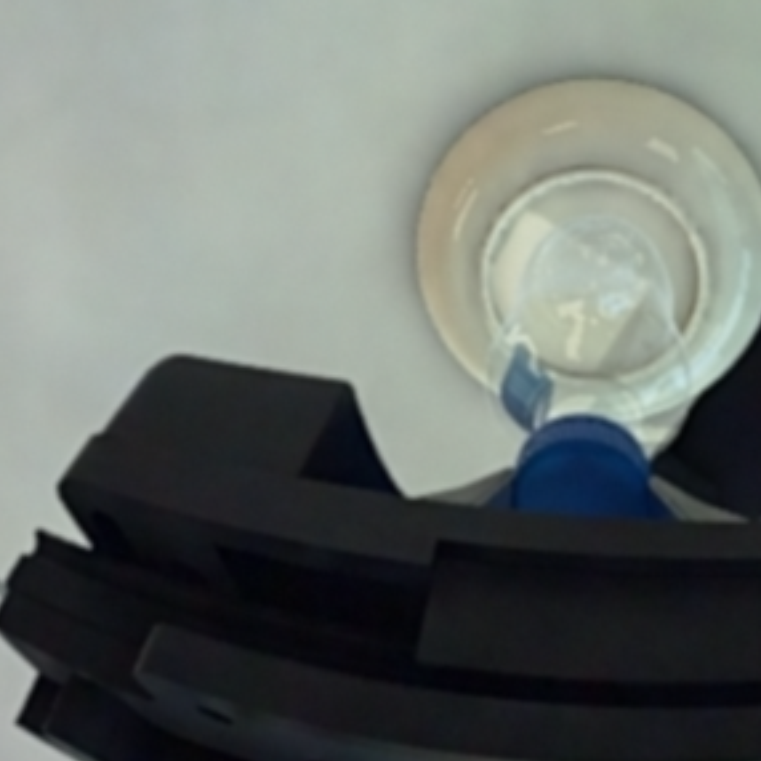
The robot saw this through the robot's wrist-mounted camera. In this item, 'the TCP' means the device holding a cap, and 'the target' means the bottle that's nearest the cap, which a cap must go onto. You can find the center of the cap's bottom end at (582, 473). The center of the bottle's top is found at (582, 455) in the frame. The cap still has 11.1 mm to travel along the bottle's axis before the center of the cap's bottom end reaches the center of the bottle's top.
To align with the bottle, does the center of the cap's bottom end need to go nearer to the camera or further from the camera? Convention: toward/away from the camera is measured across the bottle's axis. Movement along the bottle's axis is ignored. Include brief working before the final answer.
Leading end at (582, 473), bottle at (582, 455)
Gap along the axis ≈ 11.1 mm
Pushed straight on, it lands at (584, 448)
Its miss has a component of 7.1 px nearer to the camera
Scale that way ≈ 3.23 px/mm
Offset = 7.1 / 3.23 = 2.2 mm
Final answer: Further

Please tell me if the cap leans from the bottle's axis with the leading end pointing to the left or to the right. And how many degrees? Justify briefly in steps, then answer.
Leading end at (582, 473)
10 mm back along its center line: (580, 492)
If it were straight, that would be at (580, 498)
The difference has a component of 0.6 px to the left
At about 4.44 px/mm, that's 0.6 / 4.44 = 0.1 mm
Its back end leans asin(0.1 / 10) = 1° that way, so its leading end points to the right
Final answer: 1 degree right

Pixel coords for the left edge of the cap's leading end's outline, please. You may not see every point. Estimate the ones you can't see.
(516, 467)

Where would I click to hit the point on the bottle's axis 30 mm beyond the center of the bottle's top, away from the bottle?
(577, 529)

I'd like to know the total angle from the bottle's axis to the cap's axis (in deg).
8
